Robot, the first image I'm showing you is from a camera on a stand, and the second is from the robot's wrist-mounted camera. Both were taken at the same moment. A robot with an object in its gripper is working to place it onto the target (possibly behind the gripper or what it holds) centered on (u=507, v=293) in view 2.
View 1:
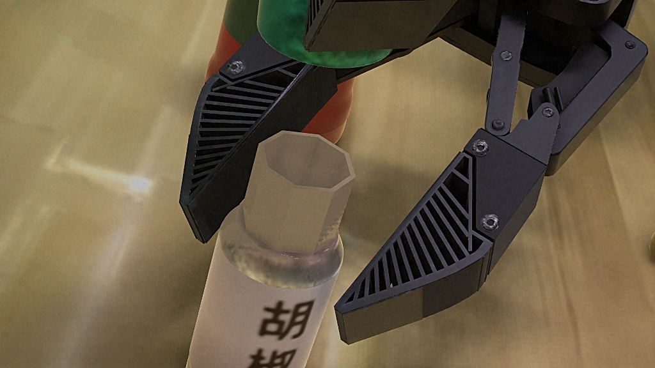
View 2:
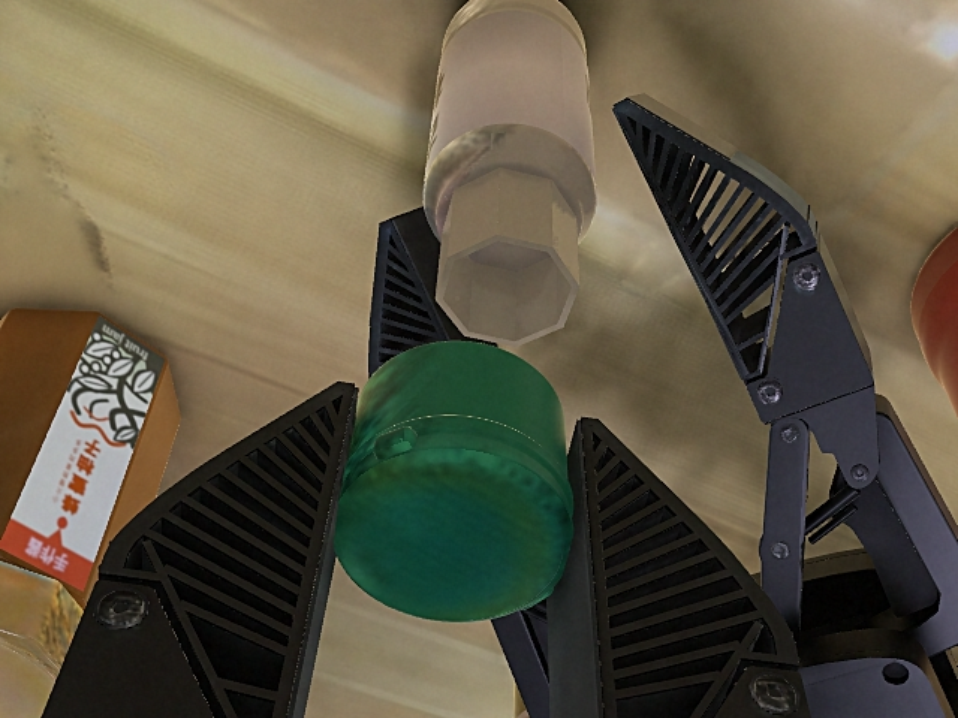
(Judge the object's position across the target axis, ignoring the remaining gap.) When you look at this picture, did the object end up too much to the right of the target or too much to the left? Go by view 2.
left
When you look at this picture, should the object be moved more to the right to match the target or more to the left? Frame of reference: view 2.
right
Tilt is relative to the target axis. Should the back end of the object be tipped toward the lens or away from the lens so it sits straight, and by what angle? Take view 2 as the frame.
Away from the lens, 6°
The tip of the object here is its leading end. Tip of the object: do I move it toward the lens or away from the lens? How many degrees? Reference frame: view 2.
Toward the lens, 6°
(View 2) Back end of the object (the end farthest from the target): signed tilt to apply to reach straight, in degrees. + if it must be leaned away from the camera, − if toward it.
6°
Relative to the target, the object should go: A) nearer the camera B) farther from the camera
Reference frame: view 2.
B
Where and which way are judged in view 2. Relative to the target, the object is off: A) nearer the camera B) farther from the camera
A
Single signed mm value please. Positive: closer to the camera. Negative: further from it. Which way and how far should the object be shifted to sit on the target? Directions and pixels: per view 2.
-9.2
